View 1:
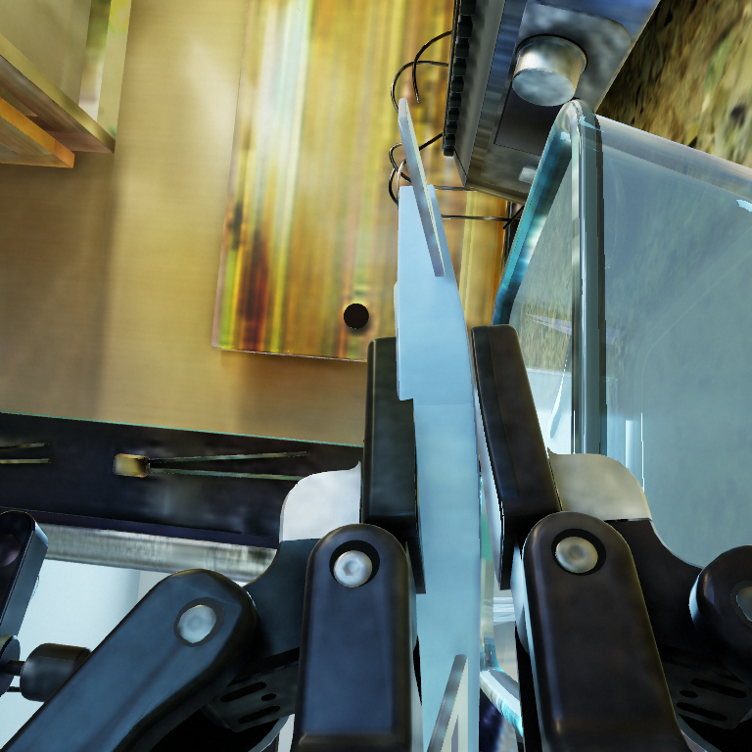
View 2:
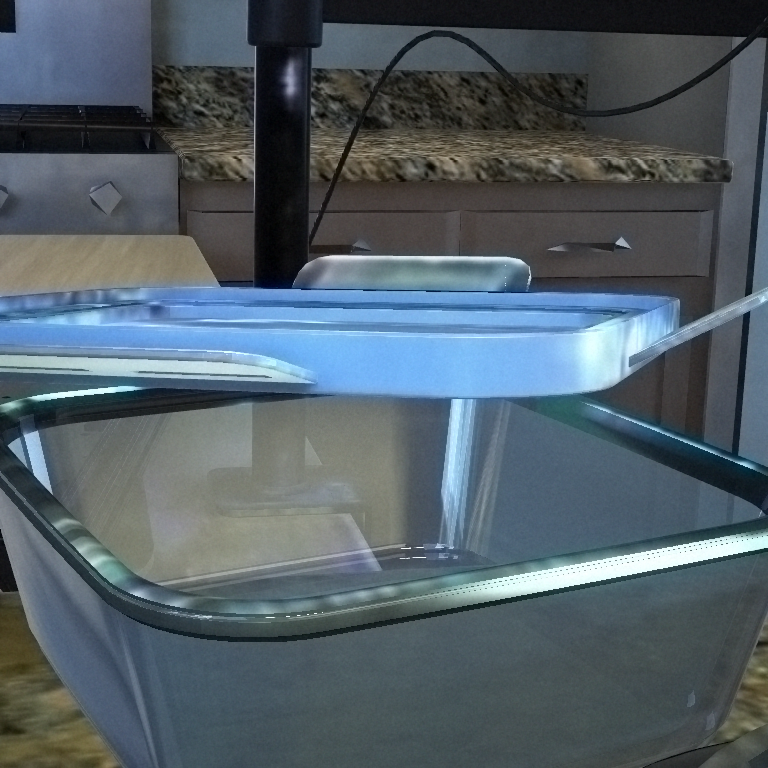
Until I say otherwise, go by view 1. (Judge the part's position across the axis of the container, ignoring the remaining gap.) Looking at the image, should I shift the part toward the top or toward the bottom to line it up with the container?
Shift it toward the top of the image.
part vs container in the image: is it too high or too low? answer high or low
low
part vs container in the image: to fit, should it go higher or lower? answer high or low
high
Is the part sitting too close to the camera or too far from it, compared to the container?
Too close
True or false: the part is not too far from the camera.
True
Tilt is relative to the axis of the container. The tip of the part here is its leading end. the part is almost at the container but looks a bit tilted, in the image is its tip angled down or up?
its tip is angled up.
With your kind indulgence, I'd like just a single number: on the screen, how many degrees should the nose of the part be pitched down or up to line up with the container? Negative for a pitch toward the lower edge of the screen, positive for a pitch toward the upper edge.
-7°
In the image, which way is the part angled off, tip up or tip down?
Tip up
